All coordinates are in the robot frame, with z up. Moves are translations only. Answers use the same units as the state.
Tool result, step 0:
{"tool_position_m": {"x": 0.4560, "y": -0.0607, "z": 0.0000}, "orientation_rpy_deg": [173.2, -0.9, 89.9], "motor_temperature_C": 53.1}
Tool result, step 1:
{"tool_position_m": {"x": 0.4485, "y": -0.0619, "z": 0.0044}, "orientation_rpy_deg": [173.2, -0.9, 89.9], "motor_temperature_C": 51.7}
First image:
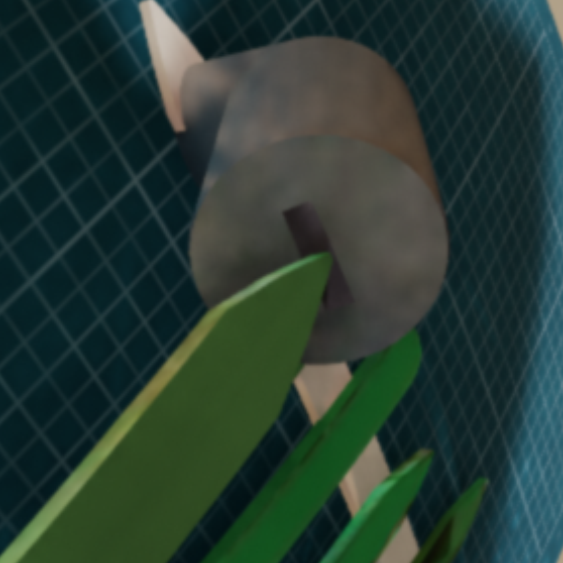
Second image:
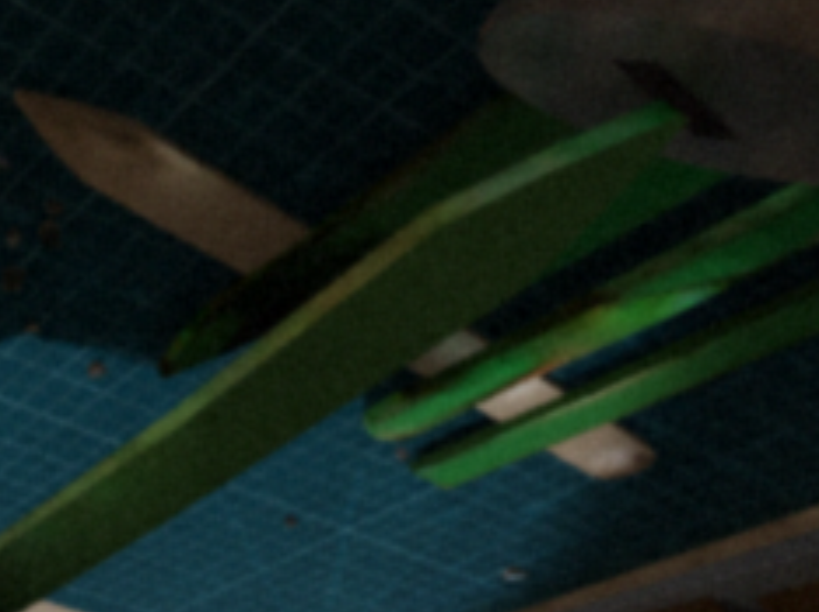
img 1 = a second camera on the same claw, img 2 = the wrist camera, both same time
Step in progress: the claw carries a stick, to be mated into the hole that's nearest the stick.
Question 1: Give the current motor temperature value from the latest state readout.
51.7 C
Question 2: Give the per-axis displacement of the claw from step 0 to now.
{"x": -0.0075, "y": -0.0012, "z": 0.0044}
